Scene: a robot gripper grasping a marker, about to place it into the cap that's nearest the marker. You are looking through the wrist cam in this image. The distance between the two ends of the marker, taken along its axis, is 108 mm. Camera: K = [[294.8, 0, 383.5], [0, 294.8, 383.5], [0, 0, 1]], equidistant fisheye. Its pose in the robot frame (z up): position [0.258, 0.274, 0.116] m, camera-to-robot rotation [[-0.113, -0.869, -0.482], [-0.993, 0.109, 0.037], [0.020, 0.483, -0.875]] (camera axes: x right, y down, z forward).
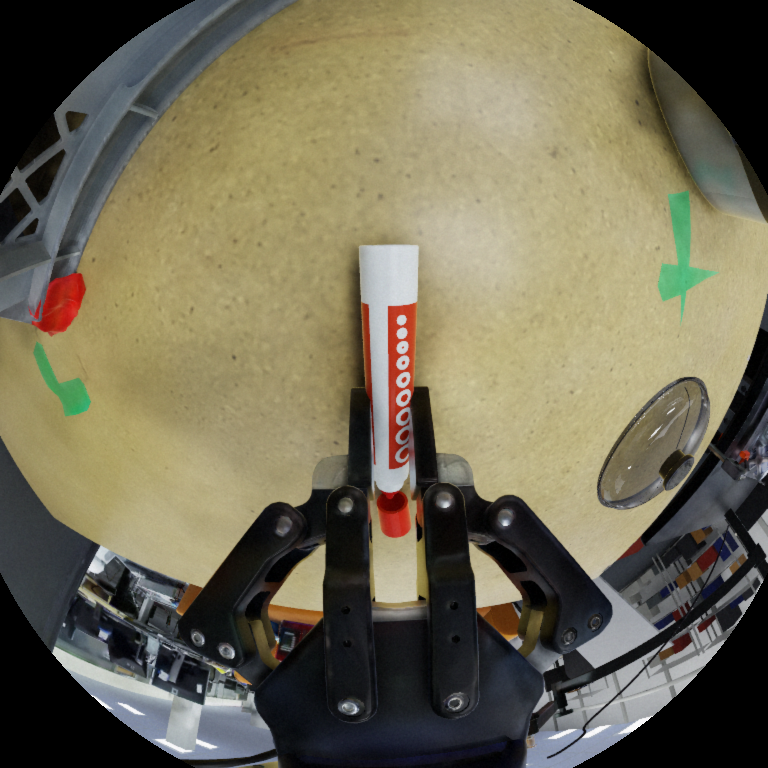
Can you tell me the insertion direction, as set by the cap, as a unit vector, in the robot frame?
[-1.00, 0.00, 0.00]
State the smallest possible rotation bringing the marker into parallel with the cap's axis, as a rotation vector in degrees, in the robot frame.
[0, -1, 6]
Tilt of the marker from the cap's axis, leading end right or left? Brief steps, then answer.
Leading end at (389, 496)
50 mm back along its center line: (389, 408)
If it were straight, that would be at (376, 410)
The difference has a component of 13.8 px right
At about 2.7 px/mm, that's 13.8 / 2.7 = 5.1 mm
Its back end leans asin(5.1 / 50) = 6° that way, so its leading end points left
Answer: left
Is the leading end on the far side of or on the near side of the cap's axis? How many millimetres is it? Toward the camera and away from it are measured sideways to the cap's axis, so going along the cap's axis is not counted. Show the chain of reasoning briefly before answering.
Leading end at (389, 496), cap at (392, 501)
Gap along the axis ≈ 12.8 mm
Pushed straight in, it lands at (392, 511)
Its miss has a component of 10.5 px to the near side
Scale that way ≈ 1.51 px/mm
Offset = 10.5 / 1.51 = 7.0 mm
Answer: near side, 7.0 mm
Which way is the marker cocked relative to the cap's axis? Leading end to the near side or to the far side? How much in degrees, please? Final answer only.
near side, 1 degree
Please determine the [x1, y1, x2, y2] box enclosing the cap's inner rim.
[379, 491, 404, 511]
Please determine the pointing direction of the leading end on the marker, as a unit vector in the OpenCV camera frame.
[0.01, 0.89, 0.47]
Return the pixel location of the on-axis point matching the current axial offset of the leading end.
(389, 485)
